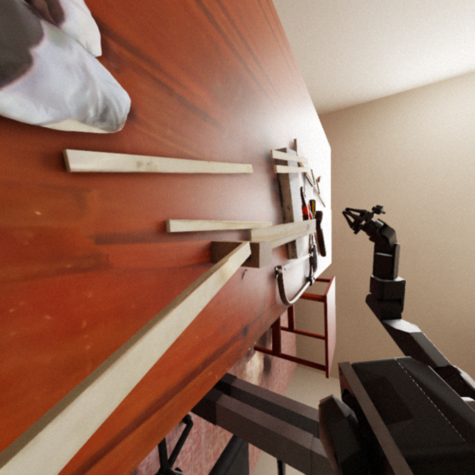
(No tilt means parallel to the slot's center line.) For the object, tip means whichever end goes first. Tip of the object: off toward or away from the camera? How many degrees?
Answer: Away, 6°
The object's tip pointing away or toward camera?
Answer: away
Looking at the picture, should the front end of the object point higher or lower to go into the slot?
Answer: lower
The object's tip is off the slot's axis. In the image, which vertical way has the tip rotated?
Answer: Up
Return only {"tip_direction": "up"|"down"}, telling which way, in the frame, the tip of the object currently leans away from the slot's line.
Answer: {"tip_direction": "up"}
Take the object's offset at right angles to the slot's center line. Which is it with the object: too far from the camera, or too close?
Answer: Too close to the camera, 9.3 mm.
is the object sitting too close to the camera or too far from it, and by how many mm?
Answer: too close to the camera, 9.3 mm
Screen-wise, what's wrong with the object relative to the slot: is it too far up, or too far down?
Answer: It's too far up on the screen.
